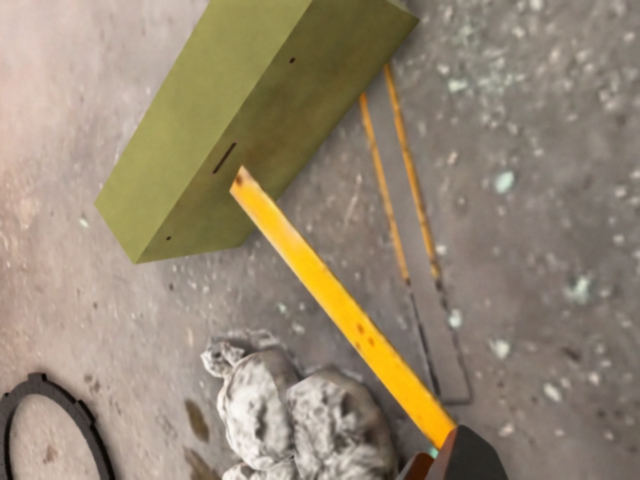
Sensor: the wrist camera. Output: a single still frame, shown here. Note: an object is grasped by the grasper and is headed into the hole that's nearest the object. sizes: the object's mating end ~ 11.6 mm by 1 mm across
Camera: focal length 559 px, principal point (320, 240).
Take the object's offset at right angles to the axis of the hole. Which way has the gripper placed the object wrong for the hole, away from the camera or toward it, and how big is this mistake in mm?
Away from the camera, 4.6 mm.

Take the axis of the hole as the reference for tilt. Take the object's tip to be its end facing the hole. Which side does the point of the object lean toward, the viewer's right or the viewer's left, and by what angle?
The viewer's left, 2°

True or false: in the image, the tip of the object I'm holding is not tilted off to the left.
False

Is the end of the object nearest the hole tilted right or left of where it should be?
left

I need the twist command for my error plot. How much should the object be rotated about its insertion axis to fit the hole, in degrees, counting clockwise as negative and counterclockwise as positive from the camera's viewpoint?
-14°
